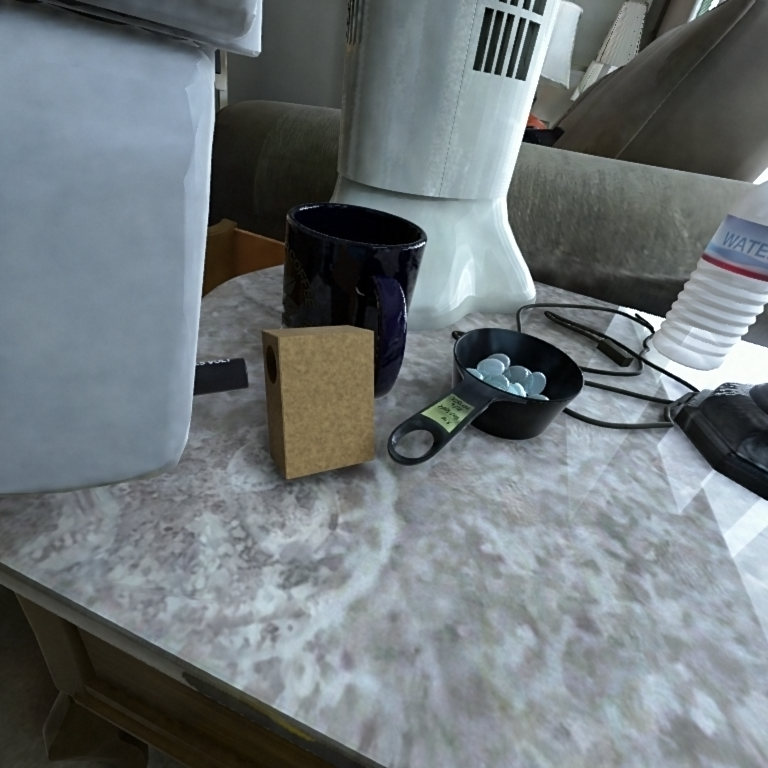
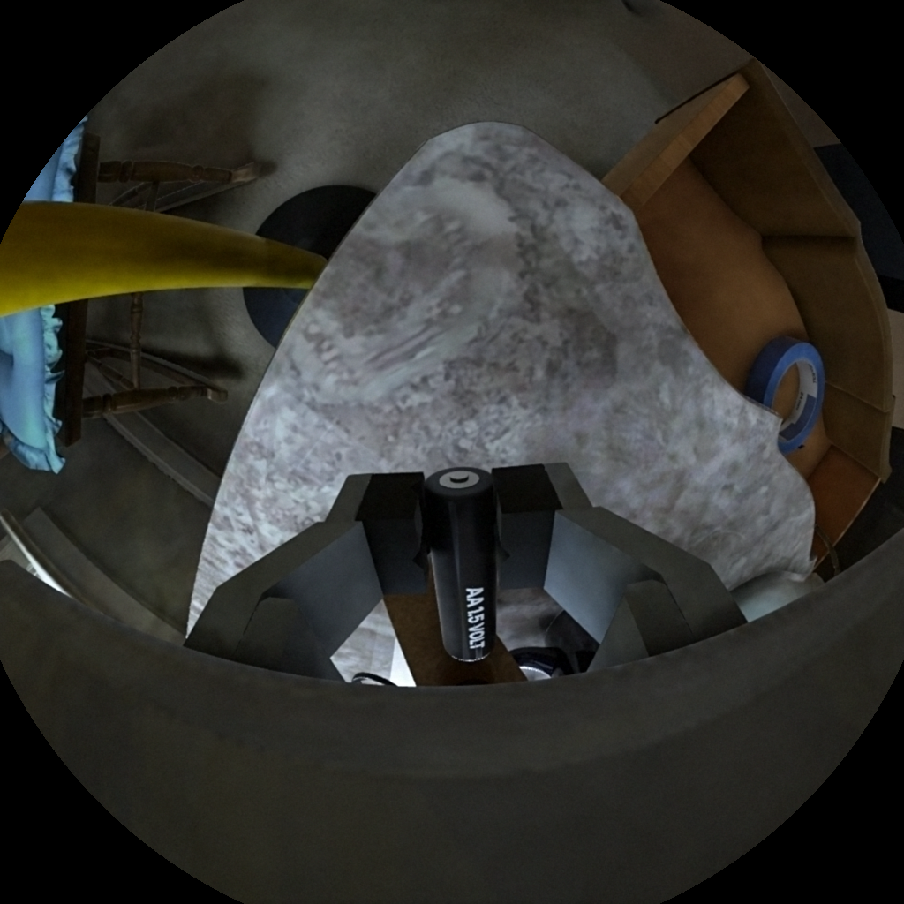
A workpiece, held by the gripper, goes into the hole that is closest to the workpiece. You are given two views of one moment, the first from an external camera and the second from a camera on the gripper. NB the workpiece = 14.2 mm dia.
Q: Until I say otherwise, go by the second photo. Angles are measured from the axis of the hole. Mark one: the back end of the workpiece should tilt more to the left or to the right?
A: left

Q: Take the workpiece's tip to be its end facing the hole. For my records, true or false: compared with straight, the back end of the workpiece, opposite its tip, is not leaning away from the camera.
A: False

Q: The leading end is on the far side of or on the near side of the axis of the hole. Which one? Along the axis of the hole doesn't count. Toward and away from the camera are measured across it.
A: far side

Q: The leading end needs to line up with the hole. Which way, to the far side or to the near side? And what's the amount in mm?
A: near side, 4.5 mm

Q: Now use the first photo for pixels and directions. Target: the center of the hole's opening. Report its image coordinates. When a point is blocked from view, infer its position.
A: (271, 364)

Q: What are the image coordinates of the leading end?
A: (247, 372)

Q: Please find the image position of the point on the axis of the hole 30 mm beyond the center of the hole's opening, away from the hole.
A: (198, 371)

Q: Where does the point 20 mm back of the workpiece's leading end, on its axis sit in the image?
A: (198, 379)

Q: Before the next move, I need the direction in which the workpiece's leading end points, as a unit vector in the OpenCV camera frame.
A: [0.92, -0.14, 0.36]

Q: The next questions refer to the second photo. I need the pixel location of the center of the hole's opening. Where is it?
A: (464, 674)

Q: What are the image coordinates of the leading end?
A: (469, 642)

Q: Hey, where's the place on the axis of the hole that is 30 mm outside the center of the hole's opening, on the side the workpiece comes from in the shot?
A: (447, 615)

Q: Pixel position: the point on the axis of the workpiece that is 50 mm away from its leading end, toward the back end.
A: (459, 476)

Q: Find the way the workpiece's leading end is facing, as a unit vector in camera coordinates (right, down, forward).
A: [0.07, 0.93, 0.35]

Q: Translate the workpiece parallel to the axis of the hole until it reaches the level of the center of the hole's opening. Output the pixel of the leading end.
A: (473, 658)

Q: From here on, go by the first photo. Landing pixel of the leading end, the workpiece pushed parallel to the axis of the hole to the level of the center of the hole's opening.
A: (269, 370)

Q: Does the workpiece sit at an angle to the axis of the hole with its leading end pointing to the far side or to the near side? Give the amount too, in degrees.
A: near side, 7°

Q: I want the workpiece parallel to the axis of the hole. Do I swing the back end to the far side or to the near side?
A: near side
